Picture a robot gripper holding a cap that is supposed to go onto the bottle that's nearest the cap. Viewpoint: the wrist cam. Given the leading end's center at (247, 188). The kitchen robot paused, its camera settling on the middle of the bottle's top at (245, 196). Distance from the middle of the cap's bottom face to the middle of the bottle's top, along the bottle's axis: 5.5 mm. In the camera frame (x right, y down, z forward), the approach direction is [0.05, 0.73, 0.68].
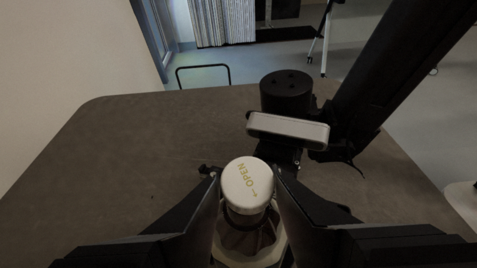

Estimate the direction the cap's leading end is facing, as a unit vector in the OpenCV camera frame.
[0.05, 0.54, 0.84]
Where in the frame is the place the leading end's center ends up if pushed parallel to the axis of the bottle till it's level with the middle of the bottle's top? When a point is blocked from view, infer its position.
(247, 193)
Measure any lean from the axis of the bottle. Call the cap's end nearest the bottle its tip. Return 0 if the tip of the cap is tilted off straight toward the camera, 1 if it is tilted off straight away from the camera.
1
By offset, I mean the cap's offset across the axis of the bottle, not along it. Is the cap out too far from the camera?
Yes
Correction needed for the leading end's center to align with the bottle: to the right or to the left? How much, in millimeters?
Left, 1.6 mm
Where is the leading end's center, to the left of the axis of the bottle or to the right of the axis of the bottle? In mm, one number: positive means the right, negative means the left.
1.6
